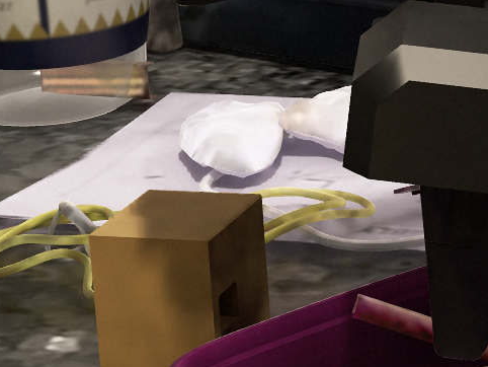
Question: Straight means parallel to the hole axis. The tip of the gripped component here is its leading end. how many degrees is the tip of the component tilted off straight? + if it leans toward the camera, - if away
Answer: +22°

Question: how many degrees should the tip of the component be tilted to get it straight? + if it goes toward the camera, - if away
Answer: -22°

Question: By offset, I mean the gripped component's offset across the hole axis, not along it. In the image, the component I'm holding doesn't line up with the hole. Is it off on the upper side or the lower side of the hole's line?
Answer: upper

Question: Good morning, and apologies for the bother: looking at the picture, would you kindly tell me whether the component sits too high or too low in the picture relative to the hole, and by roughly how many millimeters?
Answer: Too high, by 2.1 mm

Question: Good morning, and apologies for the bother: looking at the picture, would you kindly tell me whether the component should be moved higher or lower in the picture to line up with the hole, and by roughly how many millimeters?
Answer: Lower, by 2.1 mm

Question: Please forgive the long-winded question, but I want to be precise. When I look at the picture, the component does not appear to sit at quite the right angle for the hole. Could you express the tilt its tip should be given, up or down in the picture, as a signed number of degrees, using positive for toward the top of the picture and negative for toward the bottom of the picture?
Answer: -15°

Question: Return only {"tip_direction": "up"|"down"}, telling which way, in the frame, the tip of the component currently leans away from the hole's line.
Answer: {"tip_direction": "up"}

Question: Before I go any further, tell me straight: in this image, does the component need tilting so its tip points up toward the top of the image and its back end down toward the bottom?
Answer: No
